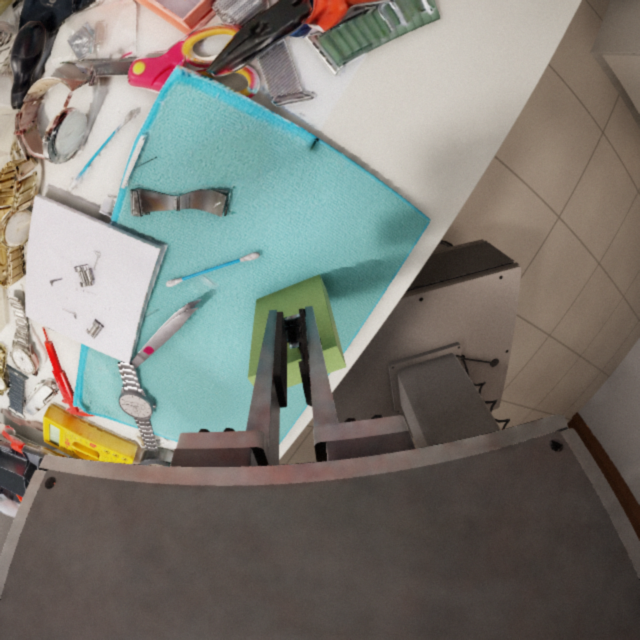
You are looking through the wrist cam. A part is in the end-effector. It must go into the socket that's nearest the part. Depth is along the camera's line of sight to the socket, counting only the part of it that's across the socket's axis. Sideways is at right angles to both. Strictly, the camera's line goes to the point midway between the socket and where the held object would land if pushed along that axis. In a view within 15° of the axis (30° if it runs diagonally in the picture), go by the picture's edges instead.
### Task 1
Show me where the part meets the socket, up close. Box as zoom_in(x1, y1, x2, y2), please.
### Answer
zoom_in(250, 290, 350, 390)
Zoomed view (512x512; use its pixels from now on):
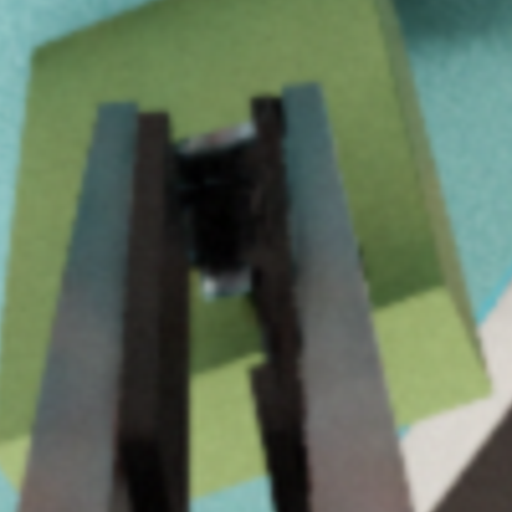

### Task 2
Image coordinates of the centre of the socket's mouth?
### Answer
(303, 288)

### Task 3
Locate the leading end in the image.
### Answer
(240, 287)

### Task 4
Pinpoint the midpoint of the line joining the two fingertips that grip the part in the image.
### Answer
(219, 183)

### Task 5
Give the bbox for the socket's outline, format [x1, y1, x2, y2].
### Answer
[240, 243, 365, 325]

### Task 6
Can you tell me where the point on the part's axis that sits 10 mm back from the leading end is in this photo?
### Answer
(217, 210)

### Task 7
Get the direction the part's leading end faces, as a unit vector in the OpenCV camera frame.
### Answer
[0.19, 0.81, 0.56]

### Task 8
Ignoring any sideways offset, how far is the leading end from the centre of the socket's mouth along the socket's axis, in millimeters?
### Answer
5.4 mm

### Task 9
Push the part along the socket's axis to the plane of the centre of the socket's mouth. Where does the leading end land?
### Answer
(261, 324)

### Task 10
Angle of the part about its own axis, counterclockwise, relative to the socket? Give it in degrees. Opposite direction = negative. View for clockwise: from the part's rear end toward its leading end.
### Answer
+4

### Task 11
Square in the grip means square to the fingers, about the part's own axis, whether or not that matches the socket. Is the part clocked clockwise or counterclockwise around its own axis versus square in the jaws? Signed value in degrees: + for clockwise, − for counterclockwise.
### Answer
-6

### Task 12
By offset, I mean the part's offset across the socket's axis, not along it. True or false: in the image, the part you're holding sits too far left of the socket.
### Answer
True

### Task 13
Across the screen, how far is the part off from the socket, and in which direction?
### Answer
5.6 mm to the left

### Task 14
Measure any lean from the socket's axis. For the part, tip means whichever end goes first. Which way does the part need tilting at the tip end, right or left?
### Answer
Right

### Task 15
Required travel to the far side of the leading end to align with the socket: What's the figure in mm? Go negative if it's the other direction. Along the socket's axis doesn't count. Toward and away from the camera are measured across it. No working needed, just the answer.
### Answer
+2.1

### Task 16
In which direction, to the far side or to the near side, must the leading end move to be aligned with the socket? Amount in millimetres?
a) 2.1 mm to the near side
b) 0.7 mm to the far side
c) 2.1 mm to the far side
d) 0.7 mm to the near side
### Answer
c
